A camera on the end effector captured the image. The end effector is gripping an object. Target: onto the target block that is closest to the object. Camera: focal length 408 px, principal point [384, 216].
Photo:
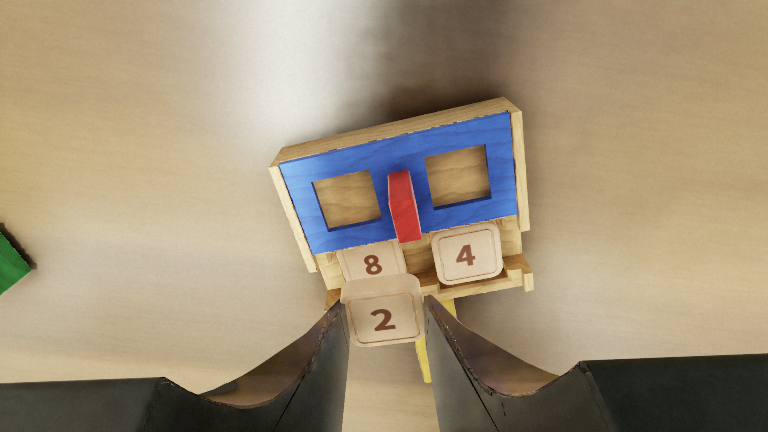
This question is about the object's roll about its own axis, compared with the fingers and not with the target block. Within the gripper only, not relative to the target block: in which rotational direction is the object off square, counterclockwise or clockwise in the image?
Counterclockwise
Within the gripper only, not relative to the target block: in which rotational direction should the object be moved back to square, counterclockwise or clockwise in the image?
Clockwise
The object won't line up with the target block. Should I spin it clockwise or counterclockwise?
Spin it 4° counterclockwise.
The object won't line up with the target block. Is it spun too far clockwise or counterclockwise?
It's spun 4° too far clockwise.
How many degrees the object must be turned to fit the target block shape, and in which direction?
4° counterclockwise
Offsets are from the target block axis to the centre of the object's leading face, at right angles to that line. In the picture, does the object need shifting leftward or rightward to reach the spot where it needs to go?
It needs shifting leftward.
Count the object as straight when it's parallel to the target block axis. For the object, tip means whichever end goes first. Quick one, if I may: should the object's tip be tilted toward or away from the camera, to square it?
Away
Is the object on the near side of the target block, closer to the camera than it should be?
Yes
